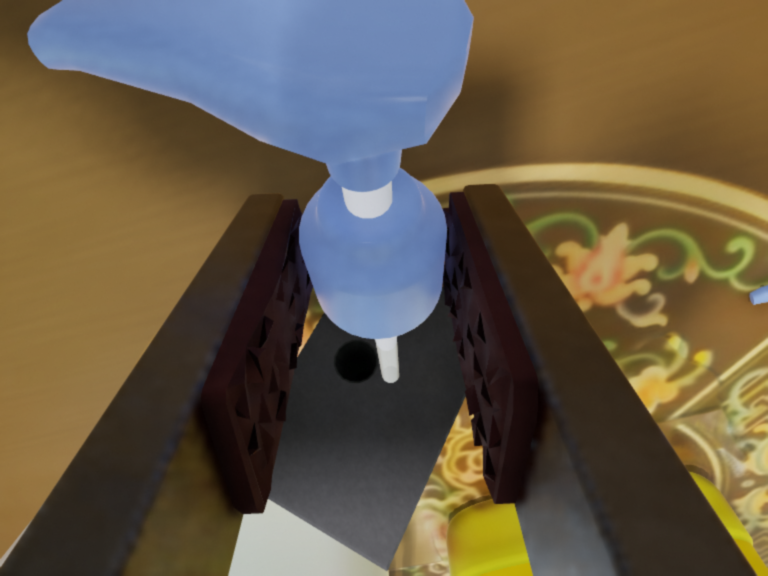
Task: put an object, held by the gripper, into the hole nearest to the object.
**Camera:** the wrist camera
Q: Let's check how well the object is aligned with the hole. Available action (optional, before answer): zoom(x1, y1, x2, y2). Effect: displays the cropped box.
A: zoom(260, 250, 460, 450)
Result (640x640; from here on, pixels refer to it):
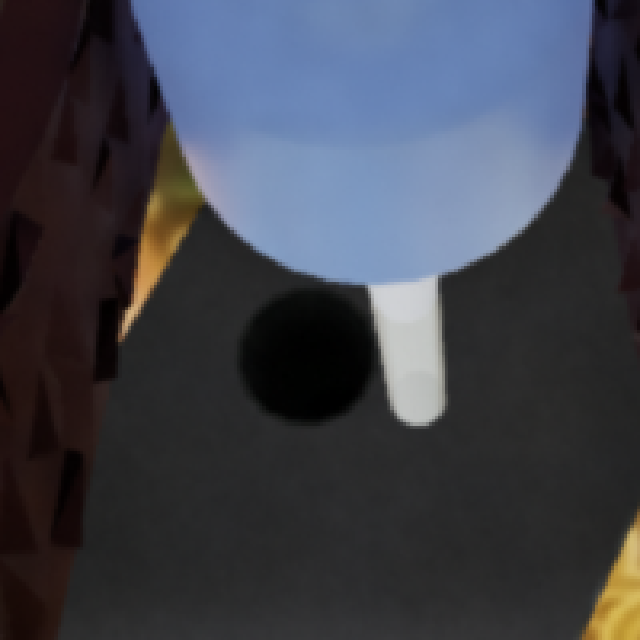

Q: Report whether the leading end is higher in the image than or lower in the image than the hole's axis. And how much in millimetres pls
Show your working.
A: Leading end at (418, 398), hole at (307, 355)
Gap along the axis ≈ 3.7 mm
Pushed straight in, it lands at (419, 408)
Its miss has a component of 54.0 px toward the bottom of the picture
Scale that way ≈ 11.18 px/mm
Offset = 54.0 / 11.18 = 4.8 mm
Answer: lower, 4.8 mm

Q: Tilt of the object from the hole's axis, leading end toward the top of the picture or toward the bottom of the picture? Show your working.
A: Leading end at (418, 398)
50 mm back along its center line: (387, 154)
If it were straight, that would be at (390, 182)
The difference has a component of 28.3 px toward the top of the picture
At about 16.91 px/mm, that's 28.3 / 16.91 = 1.7 mm
Its tail end leans asin(1.7 / 50) = 2° that way, so its leading end points toward the bottom of the picture
Answer: down

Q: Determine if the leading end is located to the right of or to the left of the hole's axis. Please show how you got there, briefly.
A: Leading end at (418, 398), hole at (307, 355)
Gap along the axis ≈ 3.7 mm
Pushed straight in, it lands at (419, 408)
Its miss has a component of 112.7 px to the right
Scale that way ≈ 11.33 px/mm
Offset = 112.7 / 11.33 = 9.9 mm
Answer: right

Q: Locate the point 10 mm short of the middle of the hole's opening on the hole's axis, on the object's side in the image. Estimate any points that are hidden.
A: (295, 323)
